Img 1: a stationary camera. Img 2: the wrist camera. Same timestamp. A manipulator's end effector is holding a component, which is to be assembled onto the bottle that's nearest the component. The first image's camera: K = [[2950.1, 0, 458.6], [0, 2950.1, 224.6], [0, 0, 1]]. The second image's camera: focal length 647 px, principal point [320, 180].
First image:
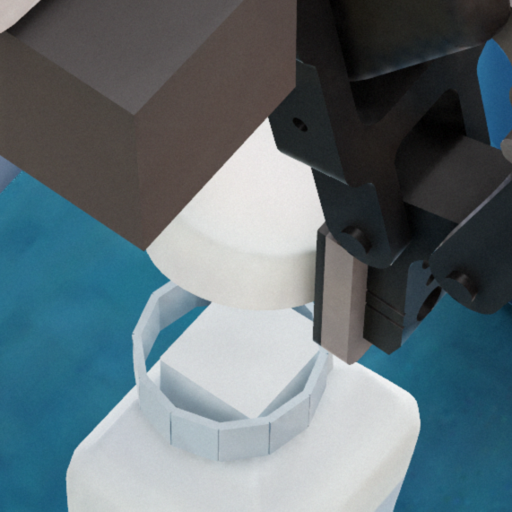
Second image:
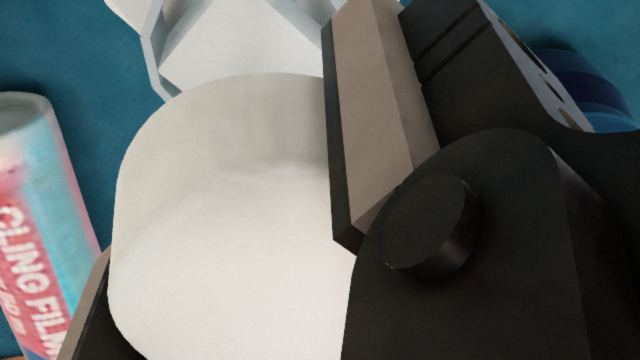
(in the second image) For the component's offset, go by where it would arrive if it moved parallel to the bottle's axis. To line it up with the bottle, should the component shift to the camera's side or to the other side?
the camera's side
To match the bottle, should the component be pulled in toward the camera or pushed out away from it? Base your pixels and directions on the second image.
Pulled in
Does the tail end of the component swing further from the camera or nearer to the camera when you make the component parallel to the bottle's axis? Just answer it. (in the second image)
Nearer
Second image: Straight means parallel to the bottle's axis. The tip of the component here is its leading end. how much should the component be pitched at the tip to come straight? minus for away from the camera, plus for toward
-6°
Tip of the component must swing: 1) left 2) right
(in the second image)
2
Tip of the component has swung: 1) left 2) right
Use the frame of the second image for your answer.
1
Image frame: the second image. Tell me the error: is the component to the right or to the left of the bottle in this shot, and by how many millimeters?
To the right, 4.5 millimeters
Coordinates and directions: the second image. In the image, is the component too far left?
No
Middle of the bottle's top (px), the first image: [232, 343]
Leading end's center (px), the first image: [255, 224]
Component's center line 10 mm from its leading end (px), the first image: [263, 183]
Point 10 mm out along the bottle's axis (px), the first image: [232, 312]
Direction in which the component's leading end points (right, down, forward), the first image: [-0.18, 0.63, 0.76]
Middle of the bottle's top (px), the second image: [251, 57]
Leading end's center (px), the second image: [275, 201]
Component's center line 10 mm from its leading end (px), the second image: [284, 269]
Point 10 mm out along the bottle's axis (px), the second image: [247, 89]
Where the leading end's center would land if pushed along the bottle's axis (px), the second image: [279, 79]
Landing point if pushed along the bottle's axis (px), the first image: [253, 320]
